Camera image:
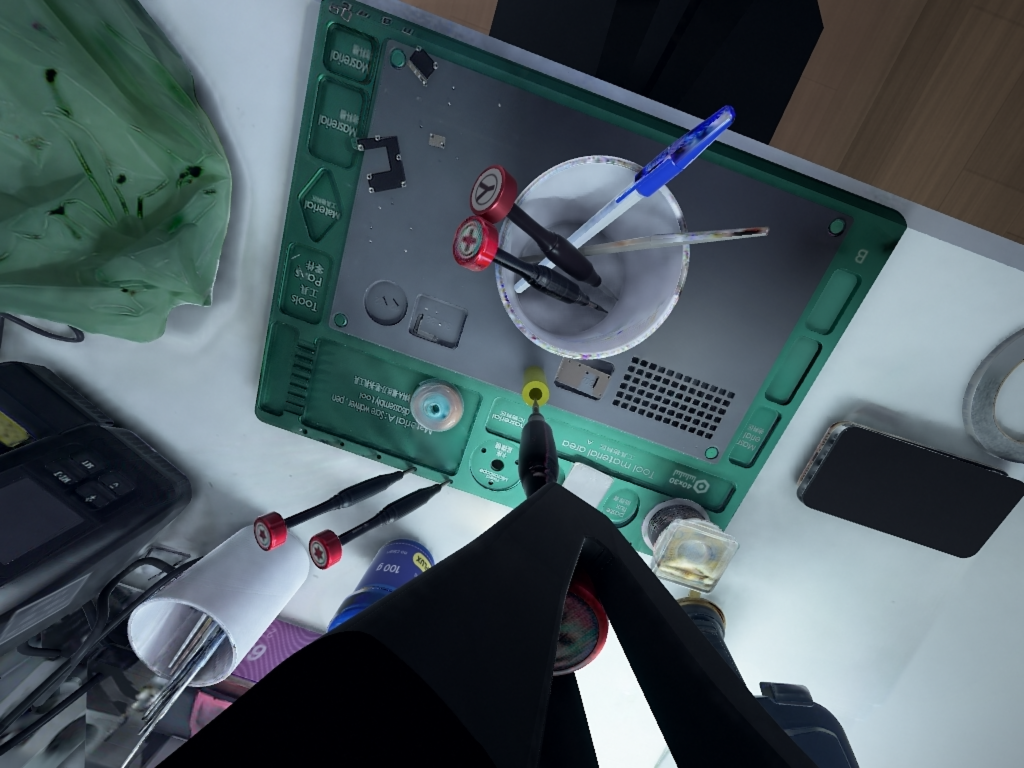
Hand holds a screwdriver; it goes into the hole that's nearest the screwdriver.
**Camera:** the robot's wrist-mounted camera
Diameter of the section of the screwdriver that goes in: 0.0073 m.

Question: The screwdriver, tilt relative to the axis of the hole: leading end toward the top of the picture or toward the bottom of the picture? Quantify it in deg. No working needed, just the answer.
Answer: 1° down
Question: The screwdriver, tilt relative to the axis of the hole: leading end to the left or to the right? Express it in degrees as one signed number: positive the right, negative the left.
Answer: 0
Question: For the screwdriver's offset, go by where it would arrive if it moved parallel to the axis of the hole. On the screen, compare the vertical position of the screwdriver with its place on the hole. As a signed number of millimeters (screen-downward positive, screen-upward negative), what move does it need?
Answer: +1.7 mm
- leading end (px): (535, 398)
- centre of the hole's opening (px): (535, 394)
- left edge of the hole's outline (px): (528, 394)
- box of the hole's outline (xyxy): [528, 387, 542, 400]
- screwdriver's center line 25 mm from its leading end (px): (536, 412)
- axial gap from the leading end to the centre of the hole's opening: 15.7 mm
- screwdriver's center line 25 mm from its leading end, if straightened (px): (536, 413)
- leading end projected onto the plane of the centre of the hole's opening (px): (534, 391)
